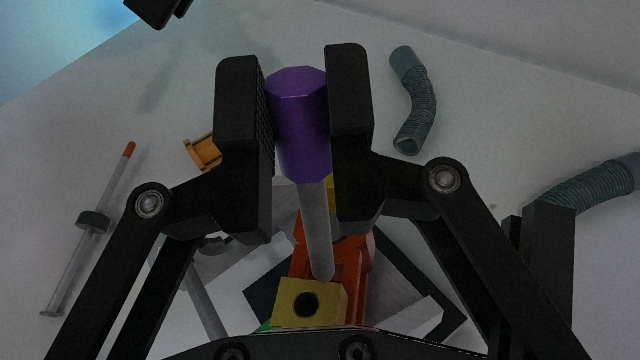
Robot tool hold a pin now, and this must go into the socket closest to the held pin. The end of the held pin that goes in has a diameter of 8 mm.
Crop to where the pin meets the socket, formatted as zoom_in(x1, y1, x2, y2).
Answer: zoom_in(270, 200, 400, 330)
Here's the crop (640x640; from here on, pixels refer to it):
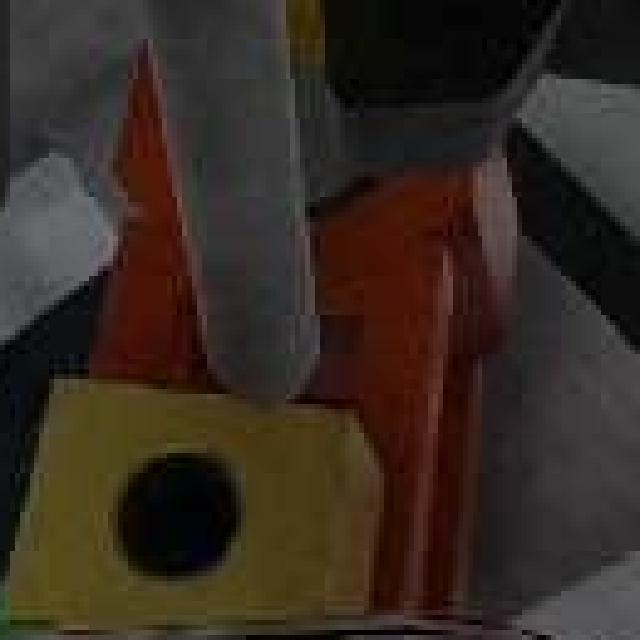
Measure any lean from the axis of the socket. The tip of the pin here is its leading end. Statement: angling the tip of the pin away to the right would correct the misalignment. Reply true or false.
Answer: true
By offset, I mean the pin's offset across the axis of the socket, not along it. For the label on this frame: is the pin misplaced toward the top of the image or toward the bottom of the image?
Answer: Top
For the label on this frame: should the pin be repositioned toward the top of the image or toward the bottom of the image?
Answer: Bottom
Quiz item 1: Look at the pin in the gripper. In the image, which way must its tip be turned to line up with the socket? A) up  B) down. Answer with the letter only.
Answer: A
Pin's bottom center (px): (267, 378)
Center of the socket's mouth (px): (177, 513)
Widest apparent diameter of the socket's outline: 126 px
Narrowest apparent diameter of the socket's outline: 114 px
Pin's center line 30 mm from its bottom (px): (228, 111)
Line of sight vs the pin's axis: 31.4 deg
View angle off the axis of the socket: 21.5 deg
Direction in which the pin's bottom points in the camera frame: [0.09, 0.72, 0.68]
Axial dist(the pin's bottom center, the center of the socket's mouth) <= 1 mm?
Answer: No
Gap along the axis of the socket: 6.6 mm
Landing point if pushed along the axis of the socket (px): (285, 410)
